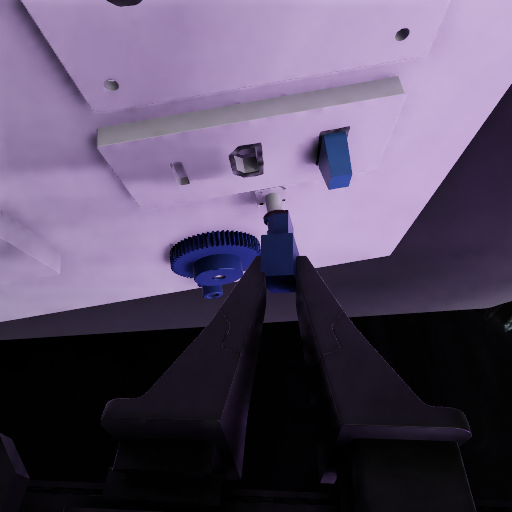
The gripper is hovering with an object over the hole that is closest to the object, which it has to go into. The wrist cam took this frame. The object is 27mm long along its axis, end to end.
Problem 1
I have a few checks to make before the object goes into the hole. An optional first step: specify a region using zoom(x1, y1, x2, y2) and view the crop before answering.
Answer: zoom(170, 60, 430, 320)
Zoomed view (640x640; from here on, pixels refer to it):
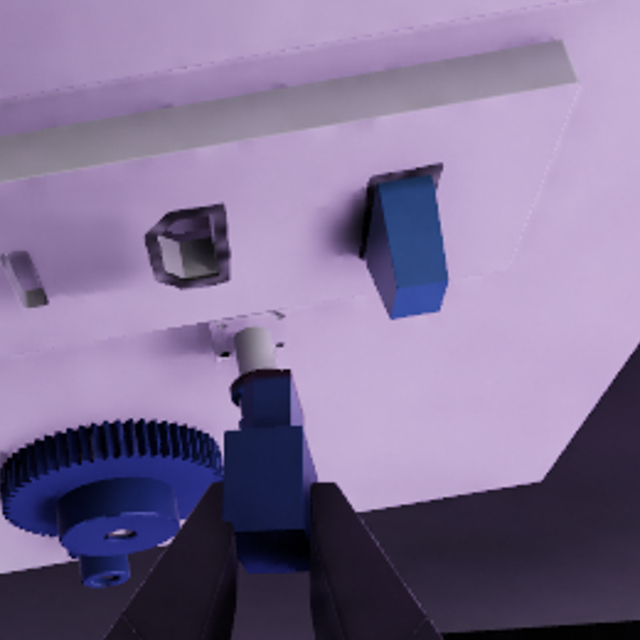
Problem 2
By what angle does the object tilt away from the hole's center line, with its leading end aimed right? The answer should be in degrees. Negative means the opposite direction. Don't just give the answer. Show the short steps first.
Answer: Leading end at [274, 395]
20 mm back along its center line: [273, 511]
If it were straight, that would be at [297, 510]
The difference has a component of 23.5 px left
At about 6.51 px/mm, that's 23.5 / 6.51 = 3.6 mm
Its tail end leans asin(3.6 / 20) = 10° that way, so its leading end points right
Answer: 10
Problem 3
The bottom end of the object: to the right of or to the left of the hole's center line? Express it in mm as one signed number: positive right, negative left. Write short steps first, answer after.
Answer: Leading end at [274, 395], hole at [189, 251]
Gap along the axis ≈ 30.2 mm
Pushed straight in, it lands at [242, 241]
Its miss has a component of 54.8 px right
Scale that way ≈ 5.77 px/mm
Offset = 54.8 / 5.77 = 9.5 mm
Answer: 9.5
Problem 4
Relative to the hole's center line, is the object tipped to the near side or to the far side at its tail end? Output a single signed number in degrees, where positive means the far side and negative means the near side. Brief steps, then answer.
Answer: If it were straight, the object would be seen about 64° from end-on
It's seen about 63° from end-on
Its tail end leans 64 - 63 = 1° to the near side, so its leading end points to the far side
Answer: -1
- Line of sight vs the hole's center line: 55 degrees
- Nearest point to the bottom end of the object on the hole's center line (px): [216, 406]
